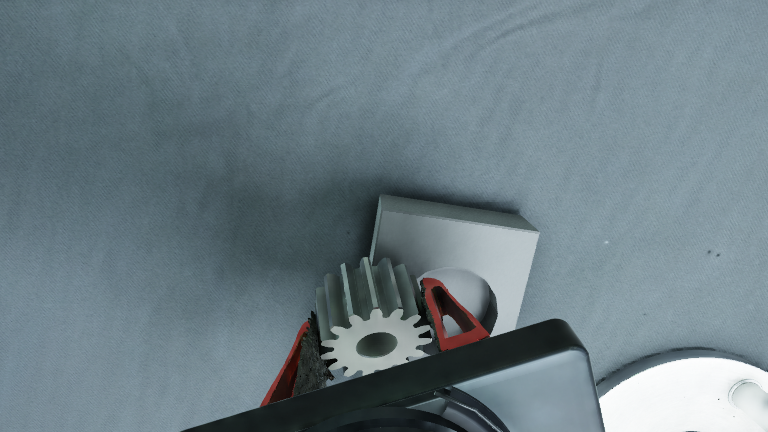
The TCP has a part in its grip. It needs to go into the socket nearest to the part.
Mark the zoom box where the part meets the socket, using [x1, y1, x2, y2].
[150, 22, 560, 432]
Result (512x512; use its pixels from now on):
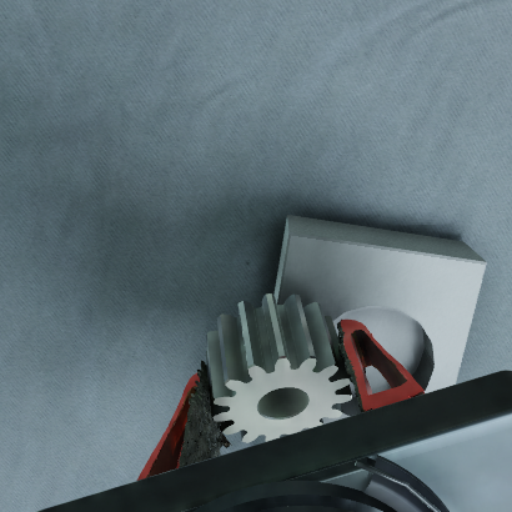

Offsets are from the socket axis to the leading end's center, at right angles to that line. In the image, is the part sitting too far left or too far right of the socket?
Left

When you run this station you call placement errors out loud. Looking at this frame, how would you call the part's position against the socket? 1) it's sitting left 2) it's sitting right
1

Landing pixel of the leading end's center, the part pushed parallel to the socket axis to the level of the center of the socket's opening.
(270, 325)

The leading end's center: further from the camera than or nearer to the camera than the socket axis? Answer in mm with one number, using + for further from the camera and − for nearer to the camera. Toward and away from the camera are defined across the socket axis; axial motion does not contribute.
-20.9

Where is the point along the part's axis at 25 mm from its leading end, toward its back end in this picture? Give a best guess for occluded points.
(283, 403)

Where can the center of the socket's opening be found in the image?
(372, 364)

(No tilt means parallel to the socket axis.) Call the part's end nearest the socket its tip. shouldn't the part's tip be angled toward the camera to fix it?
no

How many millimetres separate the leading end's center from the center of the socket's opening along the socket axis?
11.3 mm

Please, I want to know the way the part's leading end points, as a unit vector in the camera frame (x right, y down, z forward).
[-0.18, -0.63, 0.75]

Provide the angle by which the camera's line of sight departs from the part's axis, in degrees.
49.3 degrees

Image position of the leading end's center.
(270, 339)

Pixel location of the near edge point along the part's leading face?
(261, 294)

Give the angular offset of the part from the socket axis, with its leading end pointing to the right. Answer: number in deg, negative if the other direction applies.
-4.4

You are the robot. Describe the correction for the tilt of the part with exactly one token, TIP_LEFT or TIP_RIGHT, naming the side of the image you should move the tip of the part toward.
TIP_RIGHT

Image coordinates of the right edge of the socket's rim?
(434, 353)
